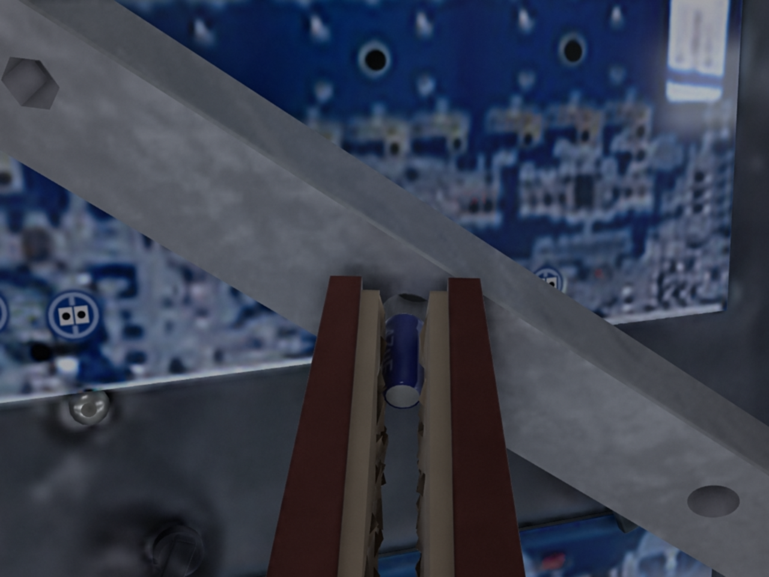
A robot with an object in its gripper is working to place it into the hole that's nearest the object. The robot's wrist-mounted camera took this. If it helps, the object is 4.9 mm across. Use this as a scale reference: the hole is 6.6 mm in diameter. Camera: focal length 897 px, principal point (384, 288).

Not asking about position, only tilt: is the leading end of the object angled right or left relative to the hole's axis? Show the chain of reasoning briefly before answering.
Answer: Leading end at (404, 325)
10 mm back along its center line: (402, 390)
If it were straight, that would be at (391, 385)
The difference has a component of 12.0 px right
At about 9.17 px/mm, that's 12.0 / 9.17 = 1.3 mm
Its tail end leans asin(1.3 / 10) = 7° that way, so its leading end points left
Final answer: Left
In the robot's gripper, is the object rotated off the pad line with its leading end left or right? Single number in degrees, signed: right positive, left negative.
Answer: 0
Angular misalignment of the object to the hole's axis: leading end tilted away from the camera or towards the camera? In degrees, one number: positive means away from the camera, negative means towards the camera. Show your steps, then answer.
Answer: Leading end at (404, 325)
10 mm back along its center line: (402, 390)
If it were straight, that would be at (391, 385)
The difference has a component of 2.9 px away from the camera
At about 6.47 px/mm, that's 2.9 / 6.47 = 0.4 mm
Its tail end leans asin(0.4 / 10) = 2° that way, so its leading end points towards the camera
Final answer: -2
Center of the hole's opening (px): (408, 315)
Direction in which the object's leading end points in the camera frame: [0.04, -0.67, 0.74]
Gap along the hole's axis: 1.9 mm
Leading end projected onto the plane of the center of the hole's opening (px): (406, 315)
